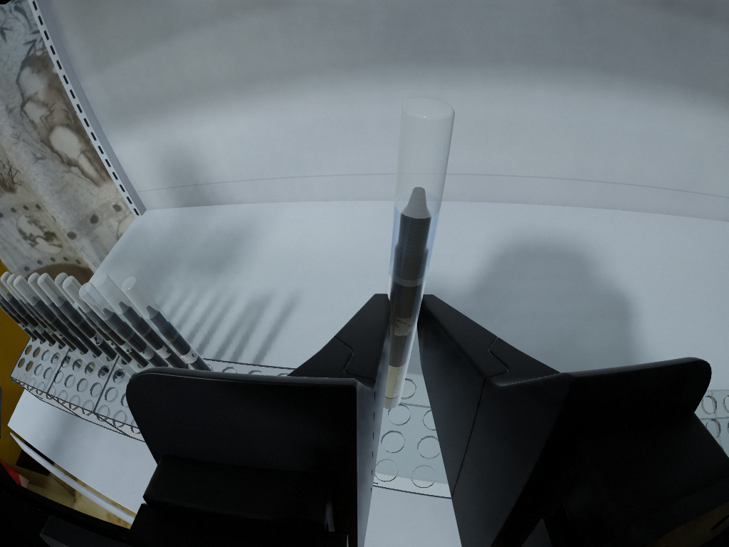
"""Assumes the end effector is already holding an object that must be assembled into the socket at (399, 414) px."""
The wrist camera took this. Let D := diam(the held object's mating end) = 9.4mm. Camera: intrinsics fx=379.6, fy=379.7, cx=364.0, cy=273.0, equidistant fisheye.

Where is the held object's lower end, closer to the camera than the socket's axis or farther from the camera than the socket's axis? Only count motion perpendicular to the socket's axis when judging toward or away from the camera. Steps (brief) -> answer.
Lower end at (389, 400), socket at (399, 414)
Gap along the axis ≈ 32.2 mm
Pushed straight in, it lands at (396, 424)
Its miss has a component of 9.0 px closer to the camera
Scale that way ≈ 1.75 px/mm
Offset = 9.0 / 1.75 = 5.1 mm
So: closer
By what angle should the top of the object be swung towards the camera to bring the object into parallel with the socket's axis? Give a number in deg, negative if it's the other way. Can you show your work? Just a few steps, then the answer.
Lower end at (389, 400)
50 mm back along its center line: (398, 343)
If it were straight, that would be at (371, 341)
The difference has a component of 7.6 px closer to the camera
At about 2.51 px/mm, that's 7.6 / 2.51 = 3.0 mm
Its top leans asin(3.0 / 50) = 3° that way, so its lower end points farther from the camera
So: -3
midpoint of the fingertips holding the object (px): (399, 310)
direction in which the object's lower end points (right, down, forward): [0.00, 0.66, 0.75]
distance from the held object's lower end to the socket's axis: 5.9 mm
